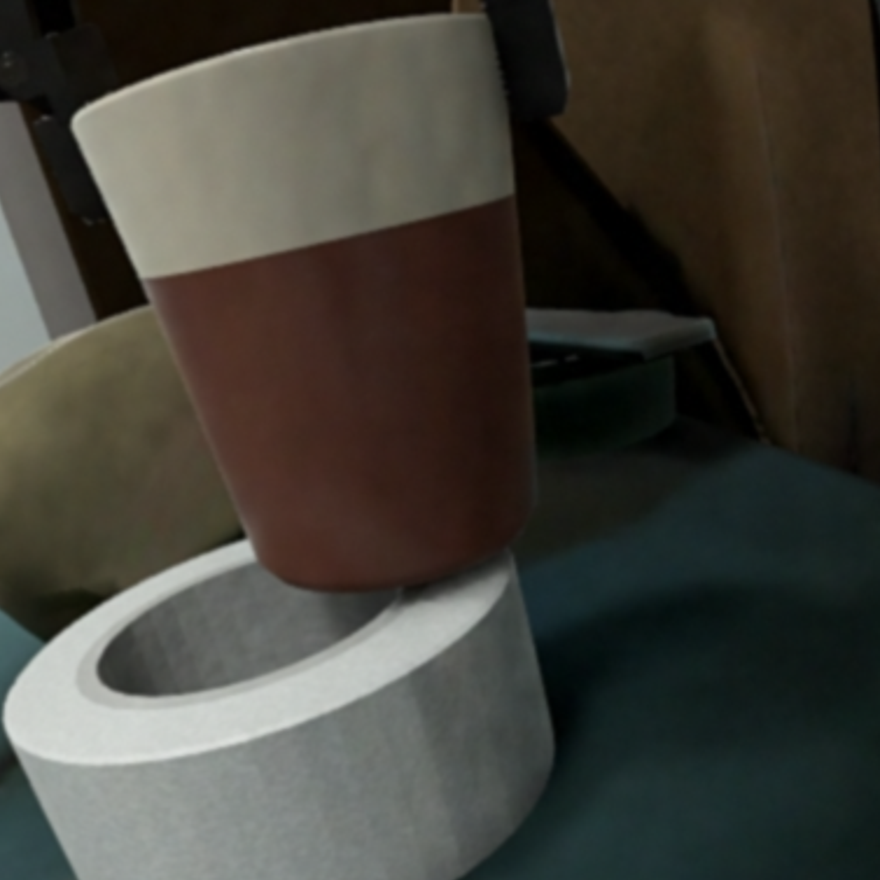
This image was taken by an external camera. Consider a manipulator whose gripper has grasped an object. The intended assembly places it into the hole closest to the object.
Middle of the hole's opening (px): (248, 613)
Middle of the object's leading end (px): (398, 535)
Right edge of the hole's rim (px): (405, 563)
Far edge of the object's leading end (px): (376, 495)
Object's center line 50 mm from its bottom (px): (325, 227)
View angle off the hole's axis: 71 deg
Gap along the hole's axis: 3.5 mm
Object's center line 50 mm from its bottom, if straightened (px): (304, 231)
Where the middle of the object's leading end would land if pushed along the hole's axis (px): (404, 554)
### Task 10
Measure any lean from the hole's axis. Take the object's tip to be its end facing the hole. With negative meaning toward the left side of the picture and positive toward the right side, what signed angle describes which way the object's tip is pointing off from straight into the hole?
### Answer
-3°
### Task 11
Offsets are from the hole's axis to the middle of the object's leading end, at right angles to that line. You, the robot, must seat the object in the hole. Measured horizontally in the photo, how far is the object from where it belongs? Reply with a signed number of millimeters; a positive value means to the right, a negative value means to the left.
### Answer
+26.4 mm
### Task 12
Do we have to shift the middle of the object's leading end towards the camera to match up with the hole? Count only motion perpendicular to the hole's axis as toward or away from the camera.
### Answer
Yes
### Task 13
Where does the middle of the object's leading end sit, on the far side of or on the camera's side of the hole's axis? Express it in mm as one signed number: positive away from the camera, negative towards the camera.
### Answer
4.3
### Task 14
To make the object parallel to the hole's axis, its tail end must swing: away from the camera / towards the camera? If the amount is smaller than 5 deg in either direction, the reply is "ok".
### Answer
ok
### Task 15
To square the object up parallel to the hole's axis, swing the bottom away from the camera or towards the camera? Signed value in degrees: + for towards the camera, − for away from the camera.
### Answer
3
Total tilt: 4 deg
